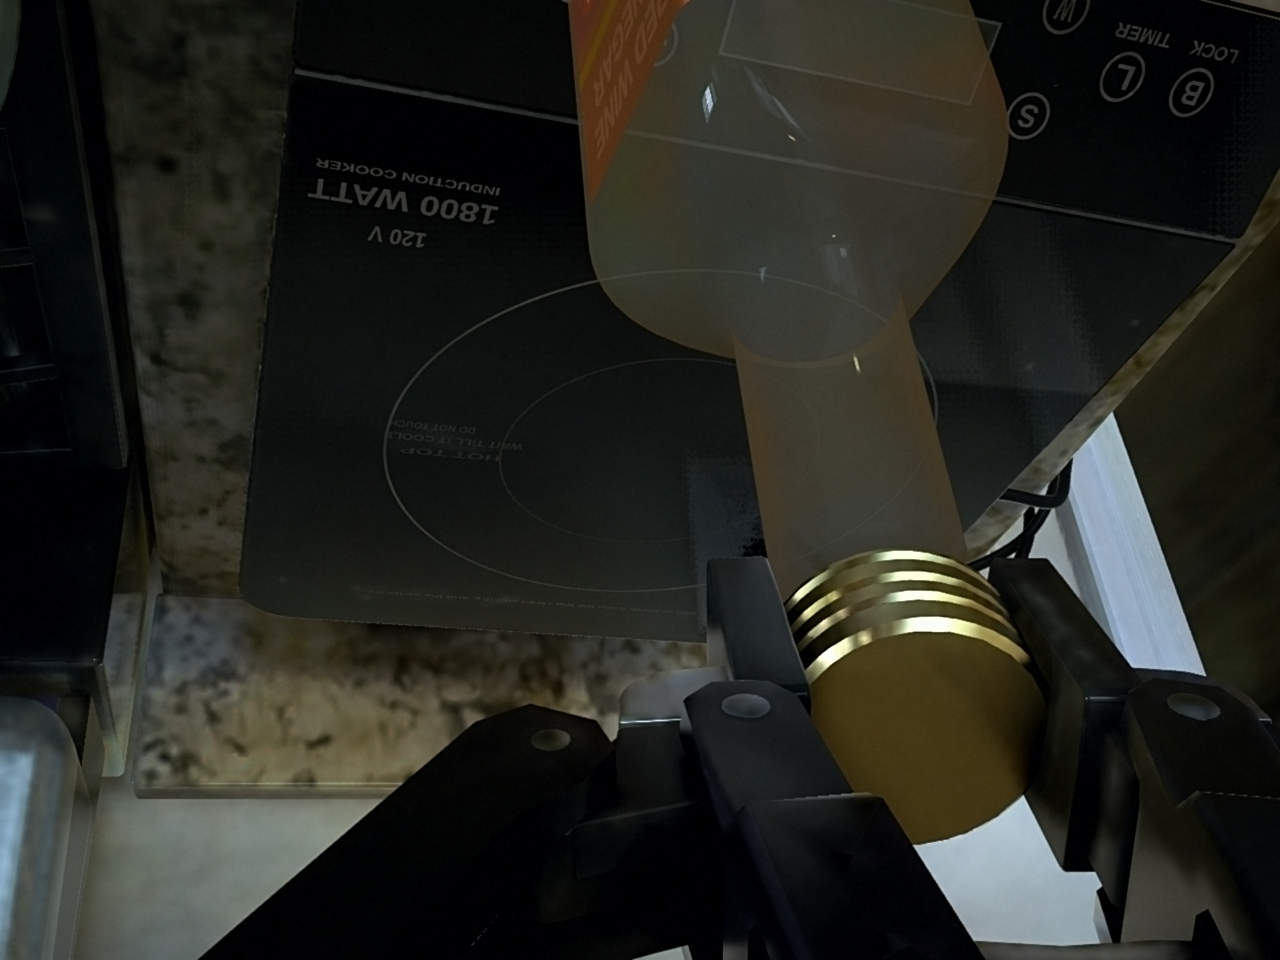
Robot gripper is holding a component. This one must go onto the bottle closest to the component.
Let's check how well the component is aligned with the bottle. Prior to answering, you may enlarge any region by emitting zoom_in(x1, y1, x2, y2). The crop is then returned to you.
zoom_in(630, 420, 1090, 880)
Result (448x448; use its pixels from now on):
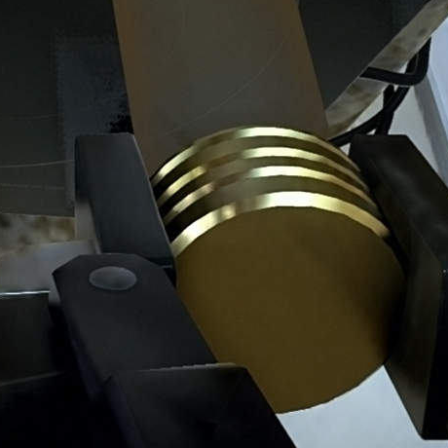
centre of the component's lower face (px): (251, 232)
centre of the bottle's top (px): (232, 146)
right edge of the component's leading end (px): (375, 205)
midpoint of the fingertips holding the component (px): (235, 204)
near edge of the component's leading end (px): (224, 128)
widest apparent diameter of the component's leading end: 250 px
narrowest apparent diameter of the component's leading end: 205 px
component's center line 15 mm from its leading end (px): (276, 305)
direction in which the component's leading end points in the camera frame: [-0.02, -0.43, 0.90]
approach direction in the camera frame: [-0.08, -0.83, 0.55]
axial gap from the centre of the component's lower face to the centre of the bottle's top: 12.2 mm
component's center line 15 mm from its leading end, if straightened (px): (275, 347)
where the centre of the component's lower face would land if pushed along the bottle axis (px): (233, 147)
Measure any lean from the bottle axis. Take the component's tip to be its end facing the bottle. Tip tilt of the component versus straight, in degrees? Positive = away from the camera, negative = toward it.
+31°
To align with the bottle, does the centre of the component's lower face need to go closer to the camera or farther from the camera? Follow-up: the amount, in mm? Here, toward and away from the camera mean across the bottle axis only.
closer, 0.4 mm
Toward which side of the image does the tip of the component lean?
Left
